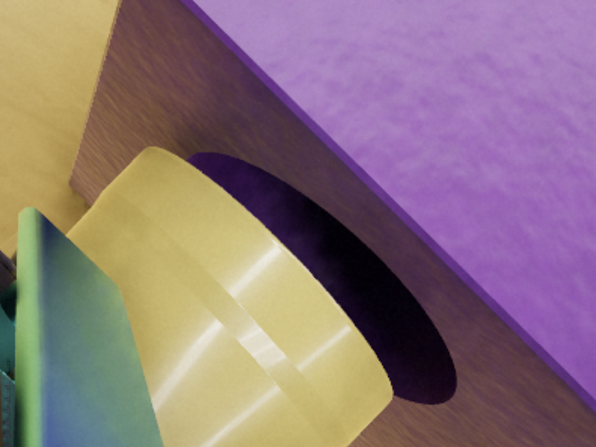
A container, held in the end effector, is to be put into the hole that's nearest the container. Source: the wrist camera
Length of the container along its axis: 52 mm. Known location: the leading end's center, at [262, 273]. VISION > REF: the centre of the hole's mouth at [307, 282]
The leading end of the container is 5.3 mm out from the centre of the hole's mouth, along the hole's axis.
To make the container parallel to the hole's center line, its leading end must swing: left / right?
Left
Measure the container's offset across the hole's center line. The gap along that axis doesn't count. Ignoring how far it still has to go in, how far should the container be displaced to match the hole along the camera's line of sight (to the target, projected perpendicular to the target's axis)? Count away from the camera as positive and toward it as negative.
+6.3 mm
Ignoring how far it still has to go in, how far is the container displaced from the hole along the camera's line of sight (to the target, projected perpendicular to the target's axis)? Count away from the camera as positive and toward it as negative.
-6.3 mm
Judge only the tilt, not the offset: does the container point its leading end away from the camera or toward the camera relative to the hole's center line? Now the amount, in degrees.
6° toward
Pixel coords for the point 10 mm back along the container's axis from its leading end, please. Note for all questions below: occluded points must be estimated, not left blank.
[208, 328]
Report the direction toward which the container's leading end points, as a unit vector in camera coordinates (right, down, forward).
[0.71, -0.66, 0.25]
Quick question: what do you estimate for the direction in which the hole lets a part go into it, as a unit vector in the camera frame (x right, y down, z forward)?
[0.66, -0.65, 0.36]
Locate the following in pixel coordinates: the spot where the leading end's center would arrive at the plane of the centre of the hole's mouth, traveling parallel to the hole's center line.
[287, 245]
